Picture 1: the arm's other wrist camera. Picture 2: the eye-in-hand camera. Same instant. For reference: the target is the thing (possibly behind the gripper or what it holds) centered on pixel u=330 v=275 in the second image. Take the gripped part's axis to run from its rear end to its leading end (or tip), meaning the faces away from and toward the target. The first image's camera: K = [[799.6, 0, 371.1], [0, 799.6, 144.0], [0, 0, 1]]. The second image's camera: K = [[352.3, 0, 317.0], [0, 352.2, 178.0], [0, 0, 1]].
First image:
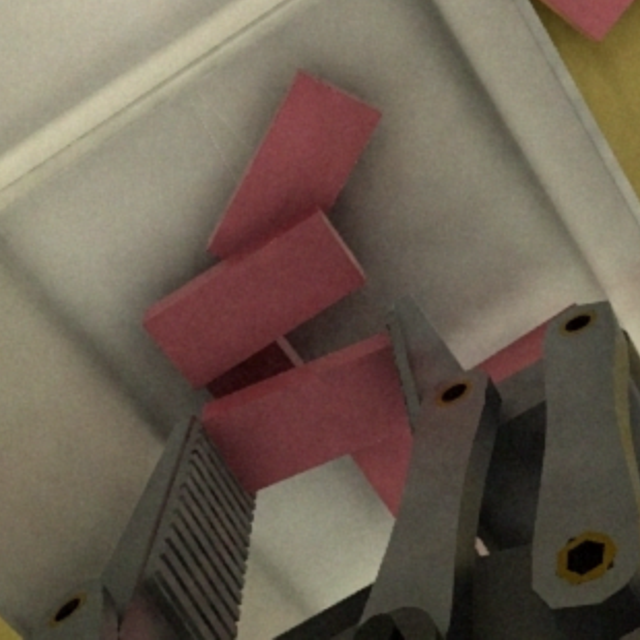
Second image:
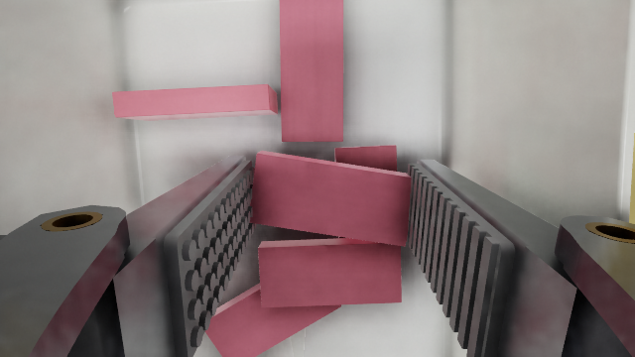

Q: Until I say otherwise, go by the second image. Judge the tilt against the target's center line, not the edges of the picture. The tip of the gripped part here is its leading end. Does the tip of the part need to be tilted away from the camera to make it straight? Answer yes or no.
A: yes

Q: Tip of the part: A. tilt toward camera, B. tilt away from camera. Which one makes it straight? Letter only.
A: B

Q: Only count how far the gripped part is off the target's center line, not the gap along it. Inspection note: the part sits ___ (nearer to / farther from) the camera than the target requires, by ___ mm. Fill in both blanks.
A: Nearer to, 26.4 mm

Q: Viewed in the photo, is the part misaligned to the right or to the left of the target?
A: Right

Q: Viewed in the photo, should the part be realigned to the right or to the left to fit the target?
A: Left

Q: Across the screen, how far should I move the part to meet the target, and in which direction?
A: 3.2 mm to the left

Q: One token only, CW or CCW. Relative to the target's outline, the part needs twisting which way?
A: CCW

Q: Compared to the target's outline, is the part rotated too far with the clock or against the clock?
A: with

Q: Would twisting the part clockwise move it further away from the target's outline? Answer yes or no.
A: Yes

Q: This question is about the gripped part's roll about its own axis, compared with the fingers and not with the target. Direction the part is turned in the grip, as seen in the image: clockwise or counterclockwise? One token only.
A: clockwise
